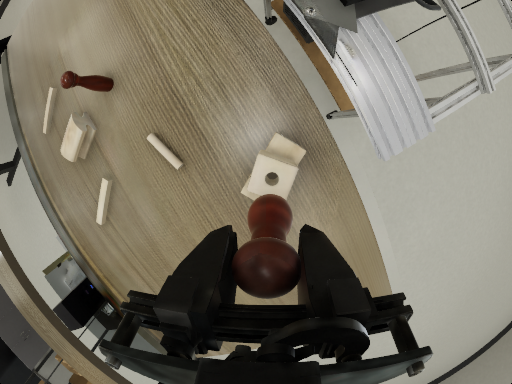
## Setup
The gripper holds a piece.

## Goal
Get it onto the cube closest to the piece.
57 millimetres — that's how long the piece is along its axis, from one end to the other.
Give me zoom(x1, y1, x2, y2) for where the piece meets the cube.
zoom(160, 120, 390, 350)
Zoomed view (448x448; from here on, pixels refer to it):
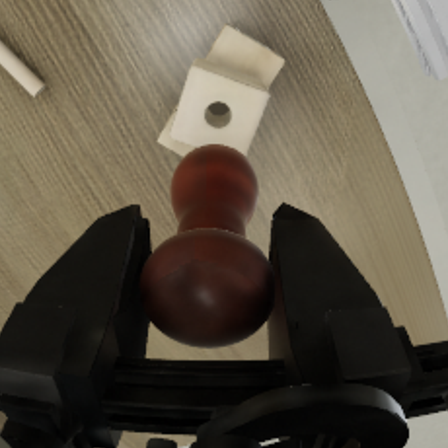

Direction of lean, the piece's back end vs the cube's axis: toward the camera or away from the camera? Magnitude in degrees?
away, 6.2°

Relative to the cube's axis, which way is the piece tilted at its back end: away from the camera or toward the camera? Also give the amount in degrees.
away, 6.2°

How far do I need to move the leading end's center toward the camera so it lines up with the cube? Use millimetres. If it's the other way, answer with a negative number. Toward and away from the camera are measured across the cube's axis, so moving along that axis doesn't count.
+11

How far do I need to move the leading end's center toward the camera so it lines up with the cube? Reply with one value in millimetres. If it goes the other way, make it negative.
+11
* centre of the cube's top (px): [218, 115]
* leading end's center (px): [215, 179]
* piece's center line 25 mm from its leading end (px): [212, 228]
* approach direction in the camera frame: [0.09, -0.30, 0.95]
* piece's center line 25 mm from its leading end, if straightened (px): [212, 219]
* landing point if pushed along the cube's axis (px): [217, 144]
